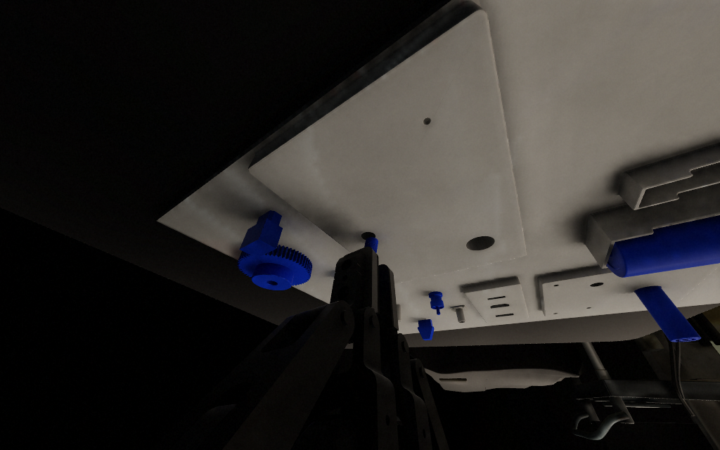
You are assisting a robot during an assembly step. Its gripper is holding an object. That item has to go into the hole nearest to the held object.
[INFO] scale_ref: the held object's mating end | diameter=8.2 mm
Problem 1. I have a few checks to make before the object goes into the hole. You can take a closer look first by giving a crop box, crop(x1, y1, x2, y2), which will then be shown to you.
crop(320, 170, 420, 270)
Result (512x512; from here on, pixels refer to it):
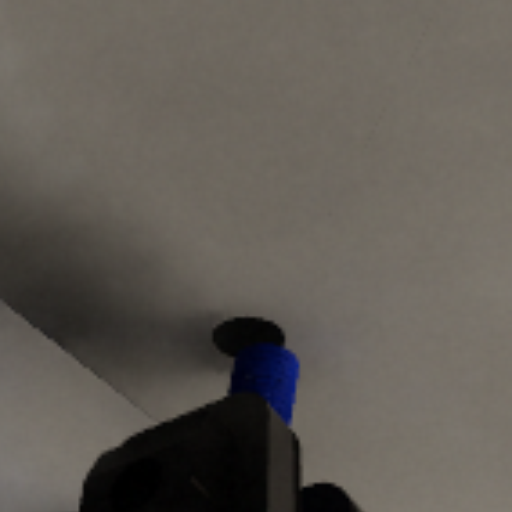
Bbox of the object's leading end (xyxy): [235, 342, 299, 383]
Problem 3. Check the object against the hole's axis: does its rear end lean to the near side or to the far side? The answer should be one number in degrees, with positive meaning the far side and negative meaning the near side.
-5
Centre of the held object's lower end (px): [267, 363]
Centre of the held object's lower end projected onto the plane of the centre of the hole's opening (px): [267, 351]
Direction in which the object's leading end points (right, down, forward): [0.18, -0.73, 0.66]
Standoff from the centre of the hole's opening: 1.9 mm
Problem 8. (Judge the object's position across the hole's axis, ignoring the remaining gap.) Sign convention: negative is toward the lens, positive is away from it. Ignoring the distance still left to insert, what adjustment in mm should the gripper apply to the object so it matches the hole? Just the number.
-2.6
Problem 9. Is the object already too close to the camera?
No
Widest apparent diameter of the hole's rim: 72 px
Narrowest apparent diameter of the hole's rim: 41 px
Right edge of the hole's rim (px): [284, 339]
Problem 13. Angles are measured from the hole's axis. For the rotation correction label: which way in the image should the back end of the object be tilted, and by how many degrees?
Right, 8°
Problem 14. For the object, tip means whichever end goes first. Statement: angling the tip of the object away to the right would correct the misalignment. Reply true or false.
false
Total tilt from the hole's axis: 9°
